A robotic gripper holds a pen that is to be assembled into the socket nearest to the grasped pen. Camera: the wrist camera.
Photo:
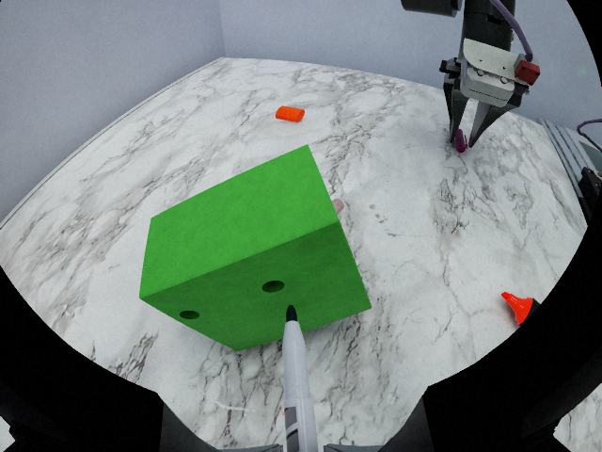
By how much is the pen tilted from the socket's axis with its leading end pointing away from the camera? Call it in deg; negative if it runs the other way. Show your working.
If it were straight, the pen would be seen about 64° from end-on
It's seen about 60° from end-on
Its tail end leans 64 - 60 = 4° towards the camera, so its leading end points away from the camera
Answer: 4
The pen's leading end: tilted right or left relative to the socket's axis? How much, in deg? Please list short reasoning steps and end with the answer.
Leading end at (290, 305)
50 mm back along its center line: (300, 427)
If it were straight, that would be at (318, 425)
The difference has a component of 17.4 px left
At about 2.93 px/mm, that's 17.4 / 2.93 = 5.9 mm
Its tail end leans asin(5.9 / 50) = 7° that way, so its leading end points right
Answer: 7° right
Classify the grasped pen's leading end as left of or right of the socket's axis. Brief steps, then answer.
Leading end at (290, 305), socket at (273, 286)
Gap along the axis ≈ 9.2 mm
Pushed straight in, it lands at (286, 286)
Its miss has a component of 13.4 px right
Scale that way ≈ 2.34 px/mm
Offset = 13.4 / 2.34 = 5.7 mm
Answer: right
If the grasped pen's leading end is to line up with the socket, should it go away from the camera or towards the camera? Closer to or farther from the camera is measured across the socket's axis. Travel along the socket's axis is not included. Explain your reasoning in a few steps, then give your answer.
Leading end at (290, 305), socket at (273, 286)
Gap along the axis ≈ 9.2 mm
Pushed straight in, it lands at (286, 286)
Its miss has a component of 2.0 px away from the camera
Scale that way ≈ 1.17 px/mm
Offset = 2.0 / 1.17 = 1.7 mm
Answer: towards
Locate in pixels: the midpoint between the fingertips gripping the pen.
(302, 440)
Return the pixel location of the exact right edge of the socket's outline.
(284, 284)
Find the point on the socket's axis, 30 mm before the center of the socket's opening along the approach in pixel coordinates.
(285, 353)
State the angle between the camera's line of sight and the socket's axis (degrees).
60
